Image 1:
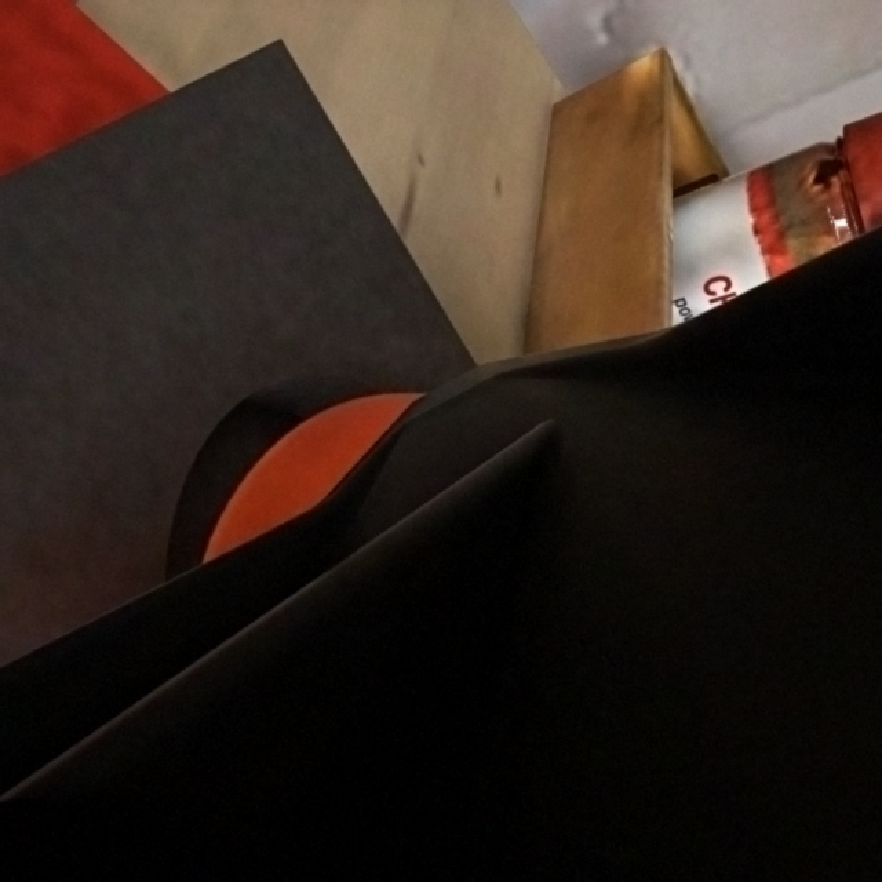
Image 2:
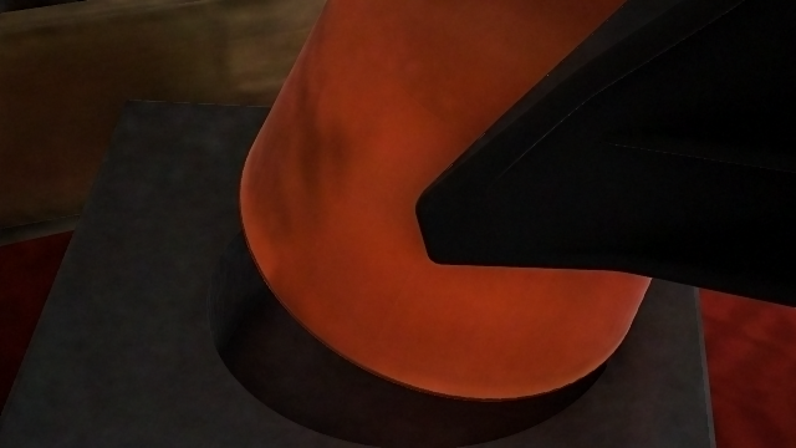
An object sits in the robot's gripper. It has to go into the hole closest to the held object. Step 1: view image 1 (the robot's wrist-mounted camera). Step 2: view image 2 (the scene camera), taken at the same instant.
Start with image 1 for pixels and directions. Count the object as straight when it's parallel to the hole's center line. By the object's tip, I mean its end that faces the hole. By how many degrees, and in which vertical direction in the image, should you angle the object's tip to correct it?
5.4° down

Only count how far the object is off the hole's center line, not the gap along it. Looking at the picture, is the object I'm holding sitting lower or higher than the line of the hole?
lower

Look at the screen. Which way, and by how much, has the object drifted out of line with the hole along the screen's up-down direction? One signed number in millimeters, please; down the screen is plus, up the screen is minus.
+7 mm

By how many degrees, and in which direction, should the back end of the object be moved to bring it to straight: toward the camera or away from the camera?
16.8°, away from the camera

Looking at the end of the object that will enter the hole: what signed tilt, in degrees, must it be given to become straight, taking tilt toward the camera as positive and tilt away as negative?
16.8°

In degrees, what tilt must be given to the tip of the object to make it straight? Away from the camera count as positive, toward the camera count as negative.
-16.8°
